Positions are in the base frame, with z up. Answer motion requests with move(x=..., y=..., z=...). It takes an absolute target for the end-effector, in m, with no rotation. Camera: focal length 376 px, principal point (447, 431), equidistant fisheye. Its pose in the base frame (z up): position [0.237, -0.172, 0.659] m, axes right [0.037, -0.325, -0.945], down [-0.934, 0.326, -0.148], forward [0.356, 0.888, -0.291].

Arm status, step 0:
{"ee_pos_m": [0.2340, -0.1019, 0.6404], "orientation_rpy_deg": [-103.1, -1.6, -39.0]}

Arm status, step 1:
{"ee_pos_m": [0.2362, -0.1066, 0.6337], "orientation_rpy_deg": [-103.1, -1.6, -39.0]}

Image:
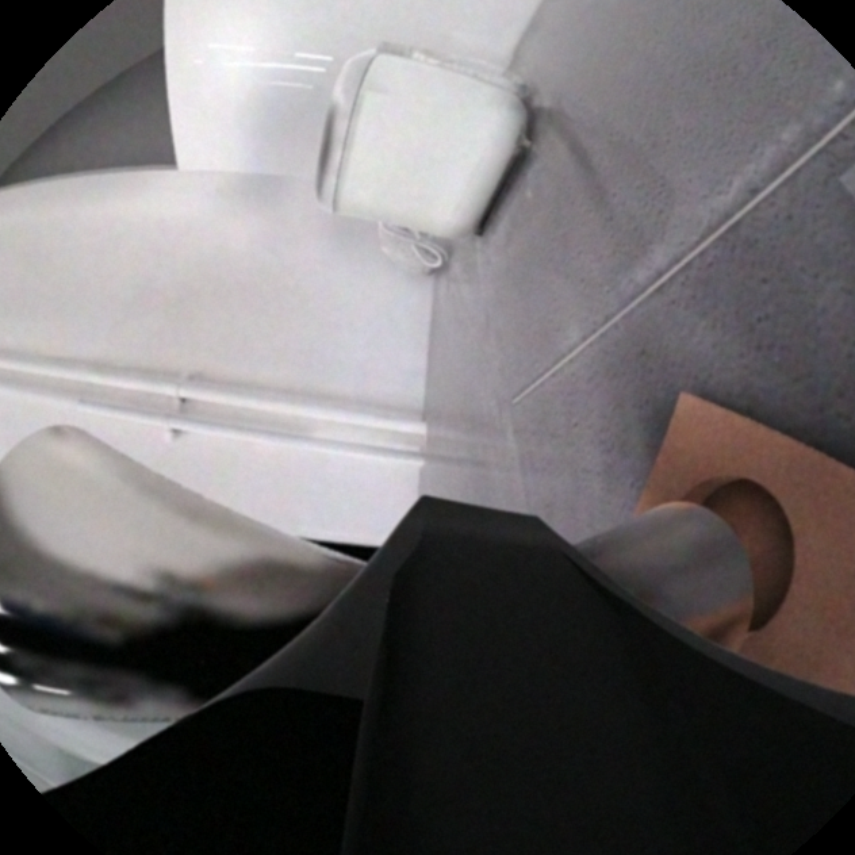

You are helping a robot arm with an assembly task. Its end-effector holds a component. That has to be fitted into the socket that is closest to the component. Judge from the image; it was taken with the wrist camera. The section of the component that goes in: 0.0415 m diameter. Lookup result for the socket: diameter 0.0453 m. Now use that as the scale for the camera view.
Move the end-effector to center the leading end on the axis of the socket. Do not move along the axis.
move(x=0.2426, y=-0.1047, z=0.6337)
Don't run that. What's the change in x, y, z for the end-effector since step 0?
[0.0022, -0.0047, -0.0067]
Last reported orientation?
[-103.1, -1.6, -39.0]
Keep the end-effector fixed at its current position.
move(x=0.2362, y=-0.1066, z=0.6337)
